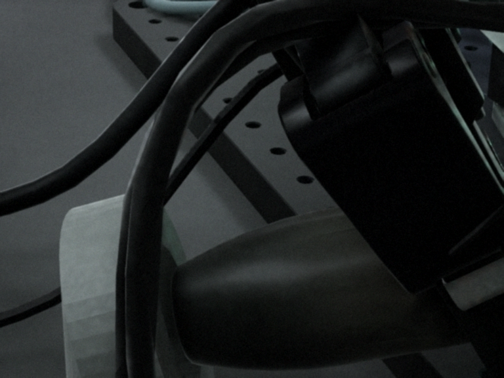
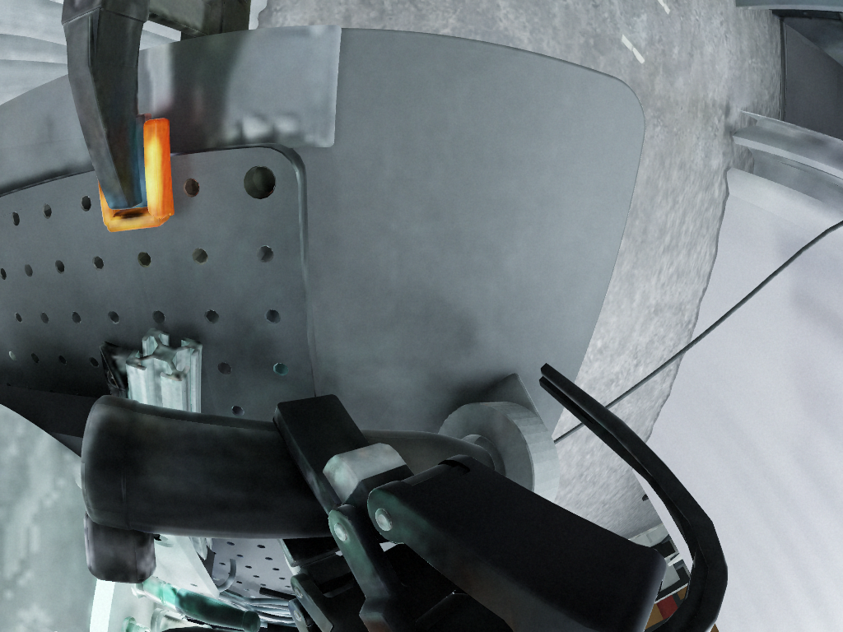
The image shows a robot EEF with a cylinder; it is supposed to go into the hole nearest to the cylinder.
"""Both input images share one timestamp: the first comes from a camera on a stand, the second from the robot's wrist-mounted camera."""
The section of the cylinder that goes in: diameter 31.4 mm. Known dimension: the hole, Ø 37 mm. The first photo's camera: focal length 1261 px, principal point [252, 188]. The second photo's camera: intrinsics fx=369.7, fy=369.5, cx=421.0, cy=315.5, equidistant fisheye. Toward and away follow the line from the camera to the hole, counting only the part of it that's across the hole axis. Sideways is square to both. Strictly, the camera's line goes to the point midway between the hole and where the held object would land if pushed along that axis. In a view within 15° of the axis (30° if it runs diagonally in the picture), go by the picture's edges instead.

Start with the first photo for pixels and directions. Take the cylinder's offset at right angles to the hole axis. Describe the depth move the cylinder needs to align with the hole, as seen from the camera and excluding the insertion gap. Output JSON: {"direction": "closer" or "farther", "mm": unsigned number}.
{"direction": "farther", "mm": 2.6}
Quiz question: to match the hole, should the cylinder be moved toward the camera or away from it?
Away from it
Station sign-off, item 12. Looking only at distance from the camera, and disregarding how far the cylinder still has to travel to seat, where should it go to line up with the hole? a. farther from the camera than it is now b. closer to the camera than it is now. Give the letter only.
a
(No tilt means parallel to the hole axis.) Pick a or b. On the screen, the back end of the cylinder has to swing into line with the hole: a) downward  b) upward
b
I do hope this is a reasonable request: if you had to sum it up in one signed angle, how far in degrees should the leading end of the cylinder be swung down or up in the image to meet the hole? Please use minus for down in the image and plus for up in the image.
-3°
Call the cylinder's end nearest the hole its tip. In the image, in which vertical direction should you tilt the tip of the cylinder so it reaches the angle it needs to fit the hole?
Down
